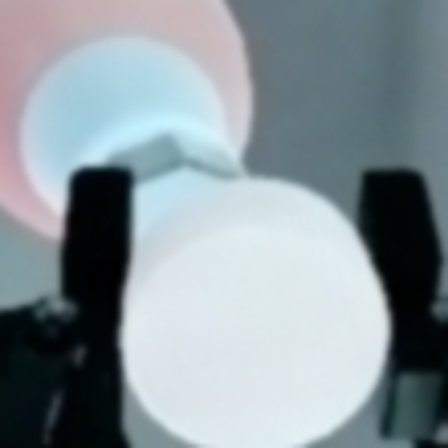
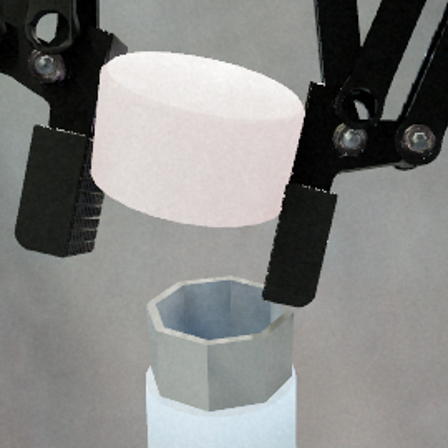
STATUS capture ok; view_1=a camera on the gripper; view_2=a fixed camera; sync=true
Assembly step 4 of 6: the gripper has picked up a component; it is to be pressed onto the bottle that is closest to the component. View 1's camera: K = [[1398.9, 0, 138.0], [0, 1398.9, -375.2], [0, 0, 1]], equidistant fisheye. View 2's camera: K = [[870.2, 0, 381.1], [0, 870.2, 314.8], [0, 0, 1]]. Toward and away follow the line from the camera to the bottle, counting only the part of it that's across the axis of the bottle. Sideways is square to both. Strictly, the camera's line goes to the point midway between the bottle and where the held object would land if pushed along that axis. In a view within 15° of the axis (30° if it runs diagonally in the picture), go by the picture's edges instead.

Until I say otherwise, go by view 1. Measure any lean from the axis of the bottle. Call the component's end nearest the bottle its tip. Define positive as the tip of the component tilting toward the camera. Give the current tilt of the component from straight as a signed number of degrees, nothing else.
-6
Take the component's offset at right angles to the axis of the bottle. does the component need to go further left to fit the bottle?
yes
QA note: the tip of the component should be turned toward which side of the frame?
Left
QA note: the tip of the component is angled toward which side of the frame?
Right
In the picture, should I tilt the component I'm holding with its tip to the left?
Yes
